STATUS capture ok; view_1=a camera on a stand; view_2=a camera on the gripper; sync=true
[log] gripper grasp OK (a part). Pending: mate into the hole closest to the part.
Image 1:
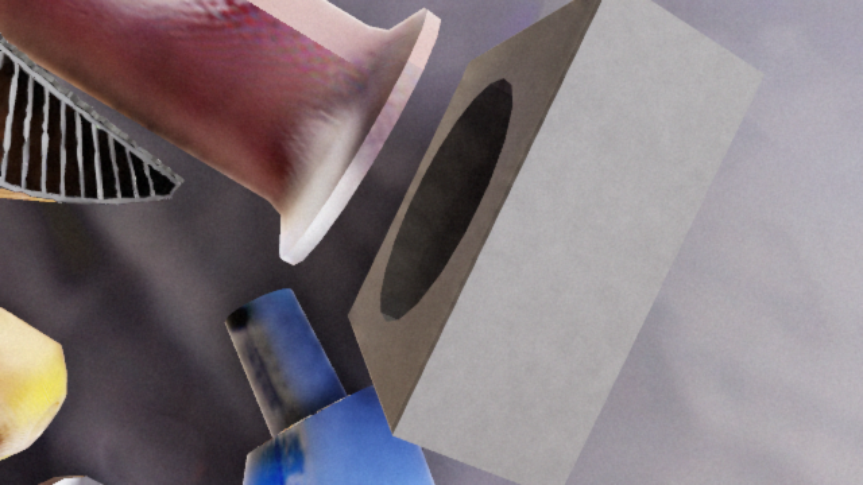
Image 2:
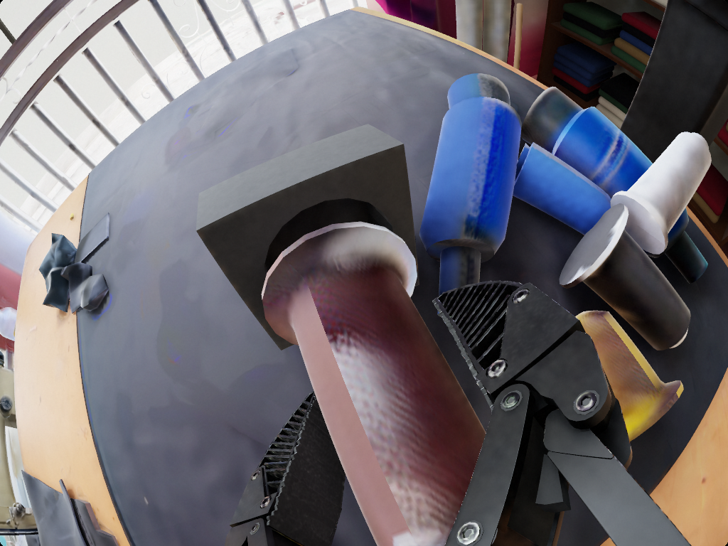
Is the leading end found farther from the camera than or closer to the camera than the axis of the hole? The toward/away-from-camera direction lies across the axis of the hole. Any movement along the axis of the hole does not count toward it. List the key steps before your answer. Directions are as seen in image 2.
Image 2: leading end at [341, 291], hole at [333, 261]
Image 1: leading end at [361, 141], hole at [439, 199]
Let g be the gap along the axis, d the offset away from image 2's camera, and s the offset to the right in image 2
s ≈ -3.9 mm
In image 2 it looks 14.9 mm out along the axis: 0.67 g + 0.74 d + 0.01 s = 14.9
In image 1 it looks 26.5 mm out along the axis: 0.97 g + 0.23 d - 0.04 s = 26.5
Solving: g = 28.5 mm, d = -5.6 mm
Final answer: closer

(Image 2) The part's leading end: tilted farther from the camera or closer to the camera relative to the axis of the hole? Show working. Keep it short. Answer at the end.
Leading end at [341, 291]
50 mm back along its center line: [378, 375]
If it were straight, that would be at [387, 373]
The difference has a component of 2.6 px closer to the camera
At about 1.08 px/mm, that's 2.6 / 1.08 = 2.4 mm
Its rear end leans asin(2.4 / 50) = 3° that way, so its leading end points farther from the camera
Final answer: farther

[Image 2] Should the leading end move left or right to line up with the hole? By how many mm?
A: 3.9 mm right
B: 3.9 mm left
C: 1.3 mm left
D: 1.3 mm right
A

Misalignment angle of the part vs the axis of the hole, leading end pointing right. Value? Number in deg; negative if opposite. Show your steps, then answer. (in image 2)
Leading end at [341, 291]
50 mm back along its center line: [378, 375]
If it were straight, that would be at [387, 373]
The difference has a component of 8.8 px left
At about 2.56 px/mm, that's 8.8 / 2.56 = 3.4 mm
Its rear end leans asin(3.4 / 50) = 4° that way, so its leading end points right
Final answer: 4

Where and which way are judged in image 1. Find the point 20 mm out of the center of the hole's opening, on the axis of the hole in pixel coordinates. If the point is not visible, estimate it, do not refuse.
[379, 169]

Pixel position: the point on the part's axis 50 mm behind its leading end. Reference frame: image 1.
[192, 38]

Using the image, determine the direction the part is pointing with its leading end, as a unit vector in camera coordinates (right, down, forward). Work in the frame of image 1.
[0.83, 0.48, 0.29]

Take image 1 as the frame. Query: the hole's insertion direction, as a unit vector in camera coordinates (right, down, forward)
[0.87, 0.42, 0.25]

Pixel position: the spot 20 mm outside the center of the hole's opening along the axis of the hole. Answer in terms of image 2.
[346, 283]

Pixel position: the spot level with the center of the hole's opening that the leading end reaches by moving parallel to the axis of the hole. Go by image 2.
[323, 258]

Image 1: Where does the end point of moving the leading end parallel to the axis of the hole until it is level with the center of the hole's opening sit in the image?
[450, 186]
